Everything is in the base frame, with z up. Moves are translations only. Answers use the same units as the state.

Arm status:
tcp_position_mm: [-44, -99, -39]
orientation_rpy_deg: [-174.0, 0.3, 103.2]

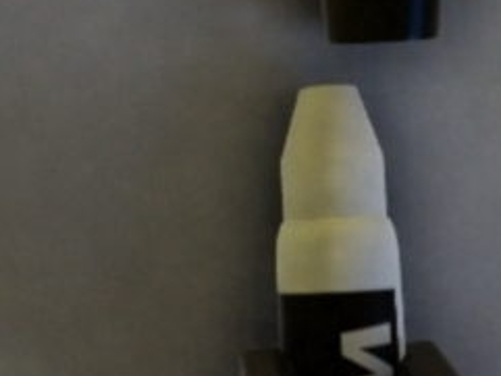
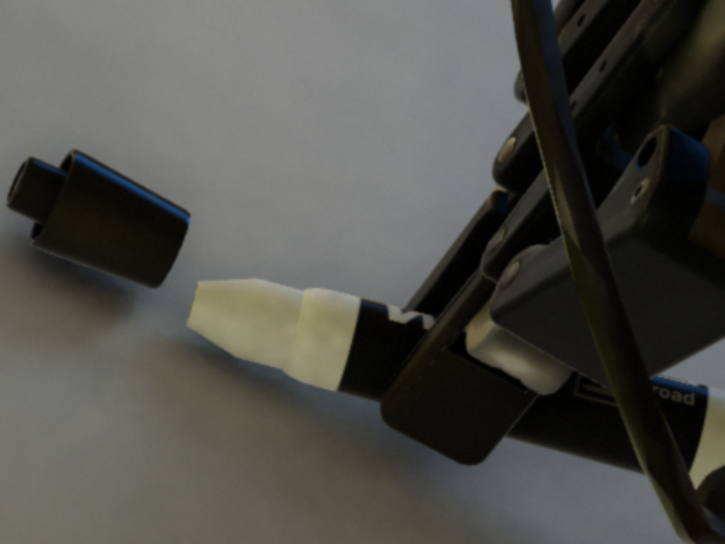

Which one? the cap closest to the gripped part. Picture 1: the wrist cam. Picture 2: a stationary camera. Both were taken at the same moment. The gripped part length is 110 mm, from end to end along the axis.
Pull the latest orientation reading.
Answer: [-174.0, 0.3, 103.2]

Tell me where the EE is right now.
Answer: [-44, -99, -39]

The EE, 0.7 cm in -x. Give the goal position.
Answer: [-51, -99, -39]
